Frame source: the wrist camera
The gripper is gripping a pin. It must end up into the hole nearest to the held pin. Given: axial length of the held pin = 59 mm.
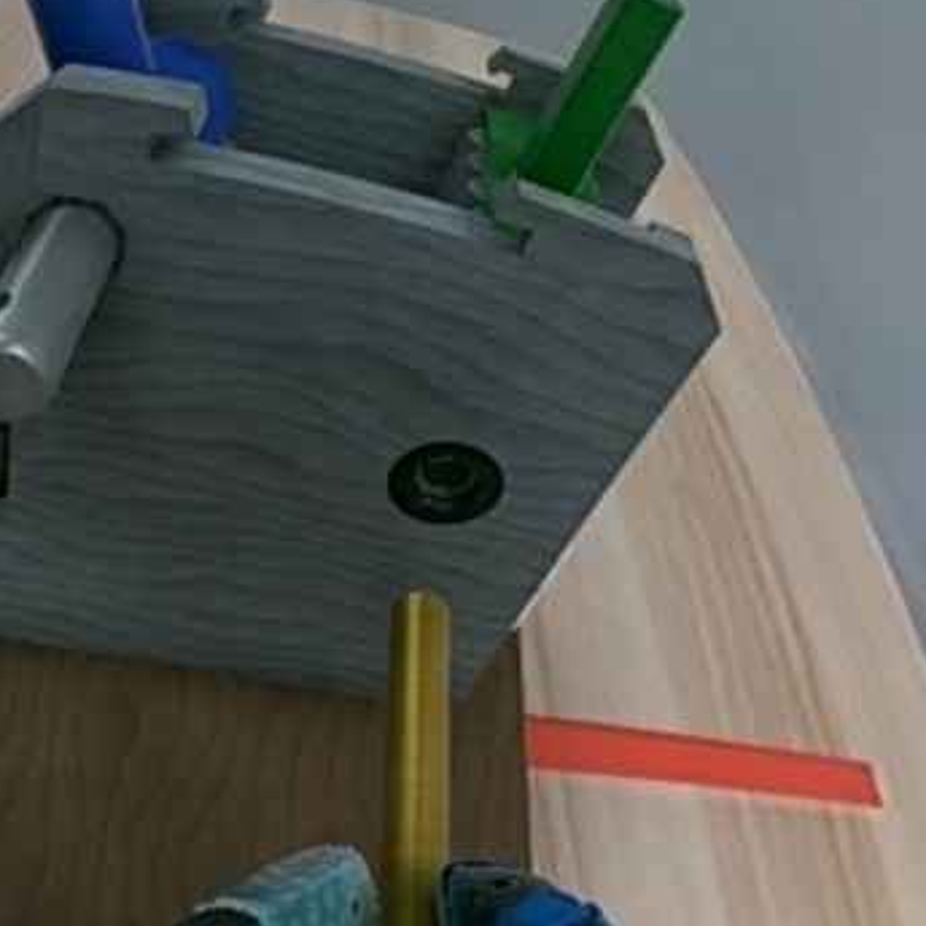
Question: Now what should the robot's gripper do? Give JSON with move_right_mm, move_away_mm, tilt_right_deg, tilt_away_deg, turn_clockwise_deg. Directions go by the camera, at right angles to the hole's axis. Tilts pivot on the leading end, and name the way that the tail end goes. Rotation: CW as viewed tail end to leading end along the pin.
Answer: {"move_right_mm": 3.0, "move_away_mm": 0.1, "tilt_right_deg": -1, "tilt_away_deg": 0, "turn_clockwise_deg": 0}
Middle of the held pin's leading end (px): (419,608)
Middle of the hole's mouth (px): (446,484)
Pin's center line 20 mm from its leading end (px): (416,728)
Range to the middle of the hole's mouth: 16.0 cm
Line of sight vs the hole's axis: 43°
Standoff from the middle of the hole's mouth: 25.8 mm
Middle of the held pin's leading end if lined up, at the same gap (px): (441,610)
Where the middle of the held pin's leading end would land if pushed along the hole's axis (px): (426,482)
